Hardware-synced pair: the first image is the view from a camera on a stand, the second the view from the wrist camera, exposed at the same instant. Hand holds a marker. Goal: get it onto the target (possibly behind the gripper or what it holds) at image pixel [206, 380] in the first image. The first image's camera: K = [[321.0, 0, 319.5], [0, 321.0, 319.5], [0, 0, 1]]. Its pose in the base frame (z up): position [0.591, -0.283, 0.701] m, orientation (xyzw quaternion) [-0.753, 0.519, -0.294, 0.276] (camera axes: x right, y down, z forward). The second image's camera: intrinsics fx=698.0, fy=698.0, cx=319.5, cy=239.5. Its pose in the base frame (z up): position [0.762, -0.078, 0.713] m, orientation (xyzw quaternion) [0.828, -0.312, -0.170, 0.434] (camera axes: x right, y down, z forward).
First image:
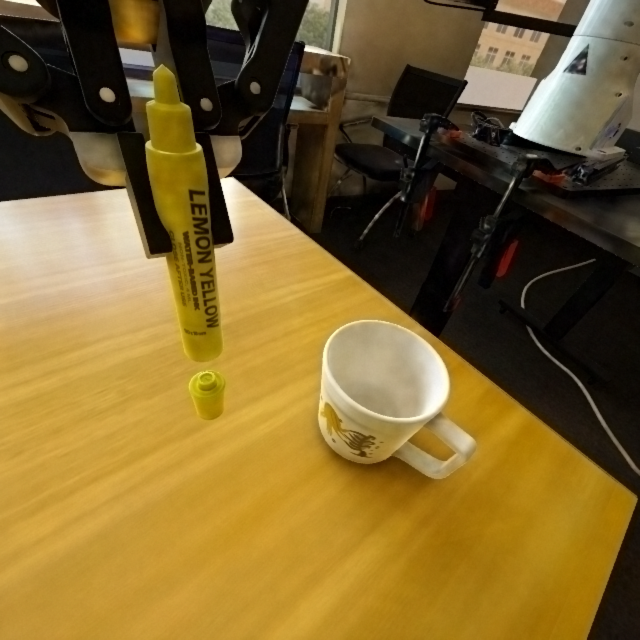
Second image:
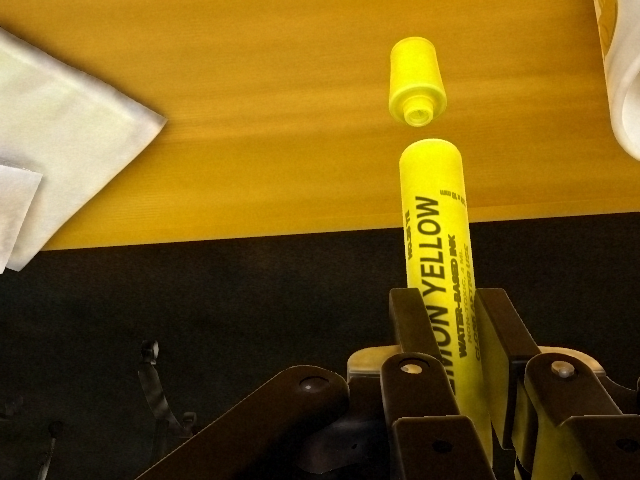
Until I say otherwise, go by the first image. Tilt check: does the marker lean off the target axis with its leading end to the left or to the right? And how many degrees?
1° right
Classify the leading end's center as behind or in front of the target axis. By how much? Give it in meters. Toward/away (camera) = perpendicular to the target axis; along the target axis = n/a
0.0032 m behind
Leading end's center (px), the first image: [204, 348]
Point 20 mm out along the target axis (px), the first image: [203, 355]
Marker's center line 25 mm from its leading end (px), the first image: [199, 311]
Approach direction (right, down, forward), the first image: [-0.16, 0.72, 0.67]
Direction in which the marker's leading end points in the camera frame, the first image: [-0.15, 0.72, 0.68]
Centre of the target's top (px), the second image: [418, 113]
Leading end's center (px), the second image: [429, 157]
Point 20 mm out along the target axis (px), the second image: [423, 161]
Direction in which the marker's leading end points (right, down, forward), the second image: [0.02, -0.83, 0.56]
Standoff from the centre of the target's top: 0.0211 m
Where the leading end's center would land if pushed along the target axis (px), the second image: [424, 106]
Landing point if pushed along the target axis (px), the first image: [208, 375]
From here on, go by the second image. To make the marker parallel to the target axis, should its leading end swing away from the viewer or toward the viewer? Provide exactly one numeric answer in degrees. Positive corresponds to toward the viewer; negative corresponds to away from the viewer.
0
